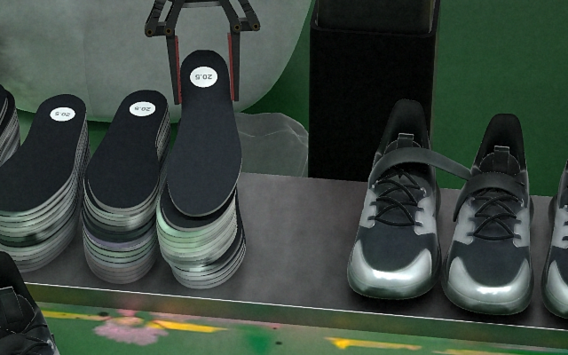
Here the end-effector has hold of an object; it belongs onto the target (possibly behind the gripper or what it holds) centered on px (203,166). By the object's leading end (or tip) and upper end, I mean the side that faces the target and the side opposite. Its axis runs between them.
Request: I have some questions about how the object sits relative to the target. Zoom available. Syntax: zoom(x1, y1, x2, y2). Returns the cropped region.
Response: zoom(30, 0, 350, 320)
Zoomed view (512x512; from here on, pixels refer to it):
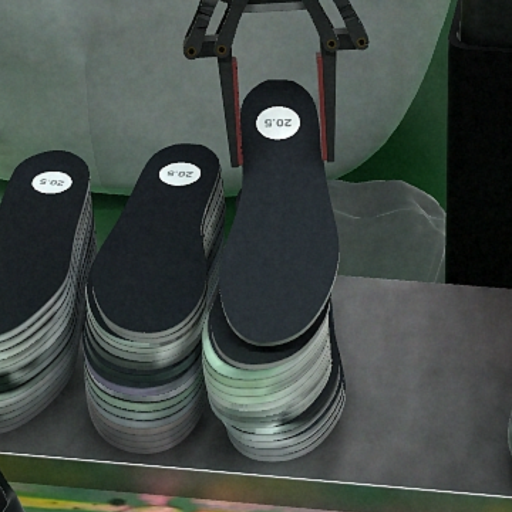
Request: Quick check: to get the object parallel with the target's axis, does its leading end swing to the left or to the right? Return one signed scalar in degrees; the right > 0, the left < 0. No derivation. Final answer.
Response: 0
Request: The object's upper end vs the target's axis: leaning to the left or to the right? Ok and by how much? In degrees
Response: 0°
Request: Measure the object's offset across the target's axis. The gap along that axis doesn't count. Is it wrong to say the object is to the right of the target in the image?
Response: No
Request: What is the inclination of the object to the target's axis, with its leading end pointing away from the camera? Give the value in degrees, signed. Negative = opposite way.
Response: 18
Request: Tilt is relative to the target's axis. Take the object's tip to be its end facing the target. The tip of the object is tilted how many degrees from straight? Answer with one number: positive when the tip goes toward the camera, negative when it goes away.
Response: -18°
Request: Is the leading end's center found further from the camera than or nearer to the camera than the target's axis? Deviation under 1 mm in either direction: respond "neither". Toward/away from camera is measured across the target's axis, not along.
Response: further
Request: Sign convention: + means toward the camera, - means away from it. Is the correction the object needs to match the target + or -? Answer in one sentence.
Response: The correction is +.
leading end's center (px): (285, 210)
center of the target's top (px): (278, 265)
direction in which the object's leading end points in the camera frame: [-0.01, 0.62, 0.78]
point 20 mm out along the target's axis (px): (277, 240)
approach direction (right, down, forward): [0.00, 0.83, 0.56]
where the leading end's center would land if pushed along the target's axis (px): (287, 260)
